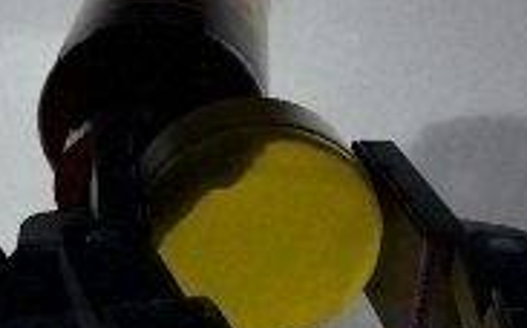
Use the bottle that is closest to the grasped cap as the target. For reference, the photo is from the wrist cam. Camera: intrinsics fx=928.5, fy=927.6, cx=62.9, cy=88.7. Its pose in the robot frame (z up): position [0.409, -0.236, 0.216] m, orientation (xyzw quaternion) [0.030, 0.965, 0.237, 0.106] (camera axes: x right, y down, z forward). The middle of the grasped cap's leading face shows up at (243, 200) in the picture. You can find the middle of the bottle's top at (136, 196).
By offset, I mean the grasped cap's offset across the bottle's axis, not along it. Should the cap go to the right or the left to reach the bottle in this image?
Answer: The left
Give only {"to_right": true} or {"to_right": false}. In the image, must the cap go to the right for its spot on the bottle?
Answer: {"to_right": false}
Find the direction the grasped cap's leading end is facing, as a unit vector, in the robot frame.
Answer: [0.19, 0.04, -0.98]
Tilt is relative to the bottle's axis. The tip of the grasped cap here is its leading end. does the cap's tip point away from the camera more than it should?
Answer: yes
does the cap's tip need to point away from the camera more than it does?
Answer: no
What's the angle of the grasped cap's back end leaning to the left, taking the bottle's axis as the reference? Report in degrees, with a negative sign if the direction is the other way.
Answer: -11
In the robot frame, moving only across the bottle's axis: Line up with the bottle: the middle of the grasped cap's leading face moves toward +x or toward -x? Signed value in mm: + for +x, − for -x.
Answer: 20.4
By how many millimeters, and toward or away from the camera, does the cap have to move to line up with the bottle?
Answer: 9.7 mm away from the camera.
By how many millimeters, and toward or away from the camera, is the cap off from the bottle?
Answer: 9.7 mm toward the camera.
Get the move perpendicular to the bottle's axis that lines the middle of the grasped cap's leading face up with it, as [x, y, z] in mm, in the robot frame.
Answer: [20.4, 6.6, 0.0]
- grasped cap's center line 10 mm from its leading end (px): (254, 232)
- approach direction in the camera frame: [0.19, -0.46, 0.87]
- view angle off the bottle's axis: 35°
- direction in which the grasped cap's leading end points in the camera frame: [0.00, -0.41, 0.91]
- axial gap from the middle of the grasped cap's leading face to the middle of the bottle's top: 10.3 mm
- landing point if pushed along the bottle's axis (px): (244, 168)
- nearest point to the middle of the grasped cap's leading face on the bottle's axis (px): (129, 228)
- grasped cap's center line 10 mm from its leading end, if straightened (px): (242, 234)
